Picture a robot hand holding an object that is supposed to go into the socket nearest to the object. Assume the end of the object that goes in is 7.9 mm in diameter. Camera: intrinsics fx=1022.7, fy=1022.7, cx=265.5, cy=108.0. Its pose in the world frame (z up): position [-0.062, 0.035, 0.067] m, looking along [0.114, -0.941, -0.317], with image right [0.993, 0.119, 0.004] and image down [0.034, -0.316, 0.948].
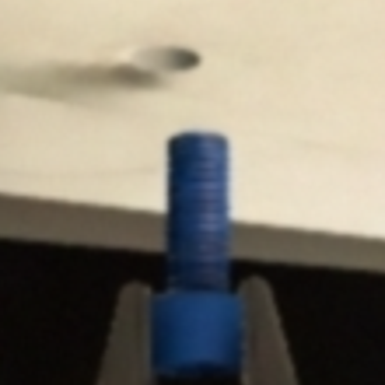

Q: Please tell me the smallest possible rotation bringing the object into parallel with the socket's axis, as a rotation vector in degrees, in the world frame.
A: [3, 0, 0]
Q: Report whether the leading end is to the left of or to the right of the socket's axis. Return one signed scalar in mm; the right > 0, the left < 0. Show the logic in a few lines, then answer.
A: Leading end at [198, 142], socket at [165, 60]
Gap along the axis ≈ 10.0 mm
Pushed straight in, it lands at [200, 67]
Its miss has a component of 35.3 px to the right
Scale that way ≈ 7.89 px/mm
Offset = 35.3 / 7.89 = 4.5 mm
Answer: 4.5
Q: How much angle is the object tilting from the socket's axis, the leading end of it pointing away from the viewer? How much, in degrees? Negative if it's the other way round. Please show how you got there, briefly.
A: If it were straight, the object would be seen about 73° from end-on
It's seen about 70° from end-on
Its back end leans 73 - 70 = 3° toward the viewer, so its leading end points away from the viewer
Answer: 3
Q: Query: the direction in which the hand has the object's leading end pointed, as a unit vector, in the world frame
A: [-0.01, -0.05, -1.00]
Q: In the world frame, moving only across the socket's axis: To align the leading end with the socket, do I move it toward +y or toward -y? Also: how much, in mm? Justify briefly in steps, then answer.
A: Move to the right ≈ -4.5 mm, along [1.00, 0.03, 0.00]
Move away from the viewer ≈ -2.2 mm, along [0.03, -1.00, 0.00]
y: -4.5 × 0.03 + -2.2 × -1.0 = 2.1 mm
Answer: 2.1 mm +y
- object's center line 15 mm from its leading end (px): [197, 260]
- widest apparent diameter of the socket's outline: 71 px
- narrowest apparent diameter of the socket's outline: 25 px
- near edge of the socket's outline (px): [164, 47]
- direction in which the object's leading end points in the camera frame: [-0.02, -0.93, 0.36]
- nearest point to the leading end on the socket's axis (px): [162, 136]
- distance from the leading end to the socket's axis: 5.0 mm
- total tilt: 3°
